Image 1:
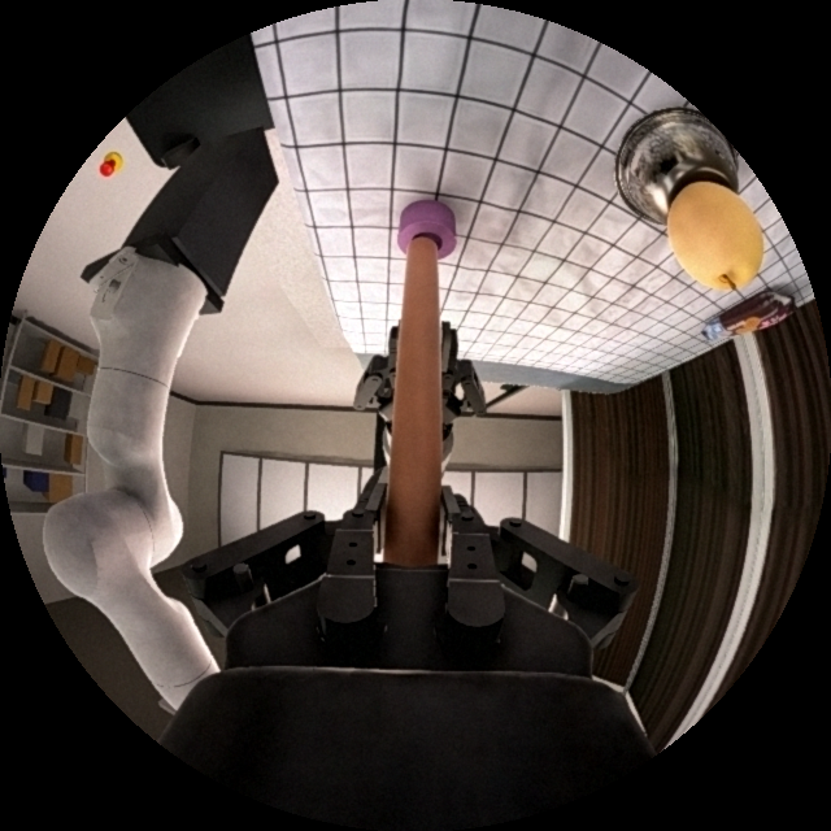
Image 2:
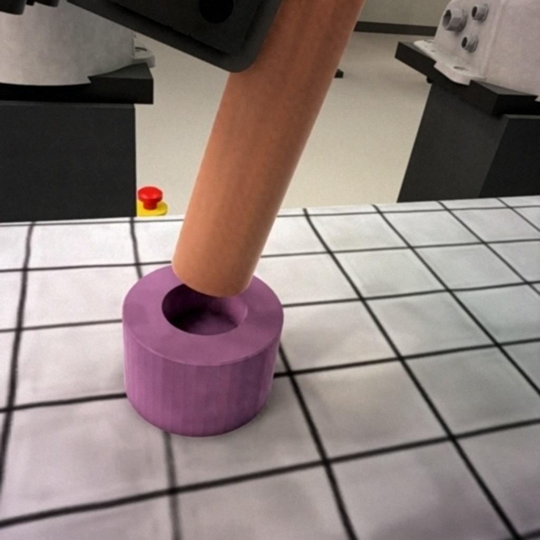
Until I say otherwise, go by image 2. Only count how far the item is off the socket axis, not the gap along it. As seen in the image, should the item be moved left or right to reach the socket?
Left
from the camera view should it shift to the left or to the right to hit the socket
to the left
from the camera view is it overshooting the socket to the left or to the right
to the right
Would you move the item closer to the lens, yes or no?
Yes
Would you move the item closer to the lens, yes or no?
Yes
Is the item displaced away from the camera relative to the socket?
Yes
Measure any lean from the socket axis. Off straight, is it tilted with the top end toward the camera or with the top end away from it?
Top away
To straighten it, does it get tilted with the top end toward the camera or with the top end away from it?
Top toward
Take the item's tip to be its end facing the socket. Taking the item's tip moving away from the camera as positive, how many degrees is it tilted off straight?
-4°
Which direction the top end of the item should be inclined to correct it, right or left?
It should be inclined to the left.
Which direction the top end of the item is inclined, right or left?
It is inclined to the right.
